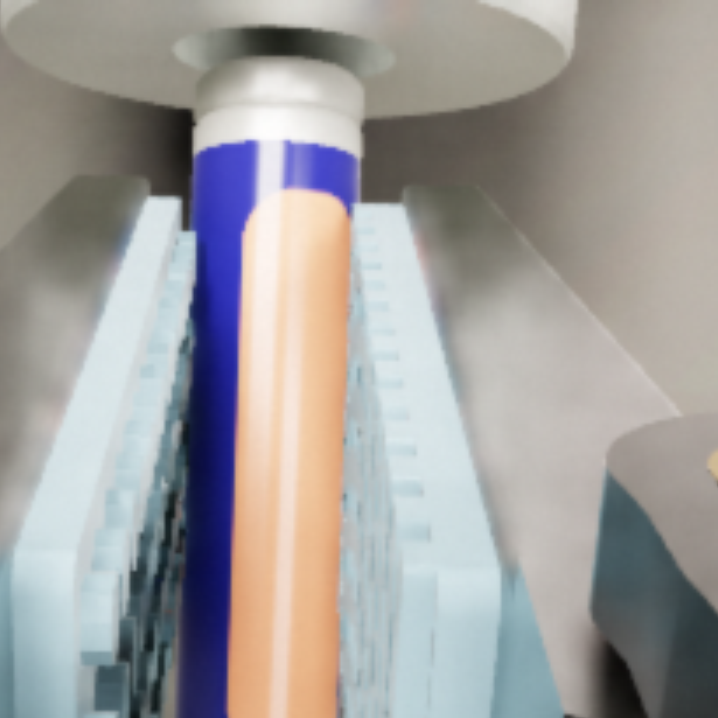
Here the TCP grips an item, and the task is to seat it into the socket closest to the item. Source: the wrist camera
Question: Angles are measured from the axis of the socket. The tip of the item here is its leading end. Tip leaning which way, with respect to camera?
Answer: Away from the camera.
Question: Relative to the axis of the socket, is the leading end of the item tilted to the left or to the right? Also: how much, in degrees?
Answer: 1 degree left
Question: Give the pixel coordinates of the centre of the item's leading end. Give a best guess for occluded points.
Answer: (279,64)
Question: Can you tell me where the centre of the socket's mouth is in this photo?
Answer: (283,56)
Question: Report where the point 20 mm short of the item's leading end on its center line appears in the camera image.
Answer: (268,392)
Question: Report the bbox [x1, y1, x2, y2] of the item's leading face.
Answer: [197, 36, 362, 89]
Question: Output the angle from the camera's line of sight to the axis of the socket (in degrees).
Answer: 76
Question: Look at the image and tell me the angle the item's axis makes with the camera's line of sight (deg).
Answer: 72
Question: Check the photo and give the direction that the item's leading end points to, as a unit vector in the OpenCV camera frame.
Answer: [0.03, -1.00, -0.03]
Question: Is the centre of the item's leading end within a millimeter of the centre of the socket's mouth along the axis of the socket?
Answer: yes
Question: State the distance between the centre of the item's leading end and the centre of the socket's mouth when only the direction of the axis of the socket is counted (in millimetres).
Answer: 0.5
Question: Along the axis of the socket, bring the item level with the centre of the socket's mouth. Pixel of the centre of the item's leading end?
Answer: (280,56)
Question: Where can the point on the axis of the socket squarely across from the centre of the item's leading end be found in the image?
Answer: (283,64)
